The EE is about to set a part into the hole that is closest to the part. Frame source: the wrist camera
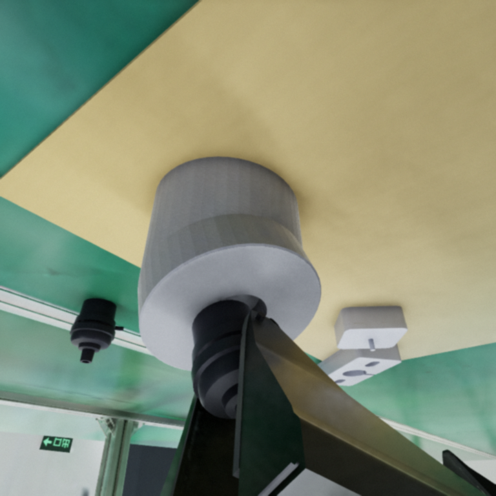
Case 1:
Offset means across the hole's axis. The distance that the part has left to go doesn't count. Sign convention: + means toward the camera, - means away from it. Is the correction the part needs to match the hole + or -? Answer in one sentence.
The correction is -.
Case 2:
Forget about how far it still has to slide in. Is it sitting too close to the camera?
Yes
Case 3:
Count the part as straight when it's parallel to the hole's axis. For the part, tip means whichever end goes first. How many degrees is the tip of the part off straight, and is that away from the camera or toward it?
6°, away from the camera
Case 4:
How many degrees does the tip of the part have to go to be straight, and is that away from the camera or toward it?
6°, toward the camera
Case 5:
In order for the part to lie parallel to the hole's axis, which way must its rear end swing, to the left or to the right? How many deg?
Left, 2°
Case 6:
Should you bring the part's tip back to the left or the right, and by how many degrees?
The right, 2°
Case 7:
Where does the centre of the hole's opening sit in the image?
(235,317)
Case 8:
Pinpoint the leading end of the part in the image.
(223,324)
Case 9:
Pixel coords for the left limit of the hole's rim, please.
(203,327)
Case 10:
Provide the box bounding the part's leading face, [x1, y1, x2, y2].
[191, 299, 254, 347]
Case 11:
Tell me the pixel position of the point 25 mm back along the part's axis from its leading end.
(237,369)
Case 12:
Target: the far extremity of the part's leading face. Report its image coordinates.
(229,345)
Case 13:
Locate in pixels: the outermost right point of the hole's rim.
(266,308)
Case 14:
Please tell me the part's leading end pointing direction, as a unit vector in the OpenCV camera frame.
[-0.27, -0.52, 0.81]
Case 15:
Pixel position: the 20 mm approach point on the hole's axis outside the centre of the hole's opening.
(246,354)
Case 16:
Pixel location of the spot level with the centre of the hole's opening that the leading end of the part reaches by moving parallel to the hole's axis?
(222,318)
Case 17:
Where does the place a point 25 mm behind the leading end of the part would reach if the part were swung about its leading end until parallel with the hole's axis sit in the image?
(236,373)
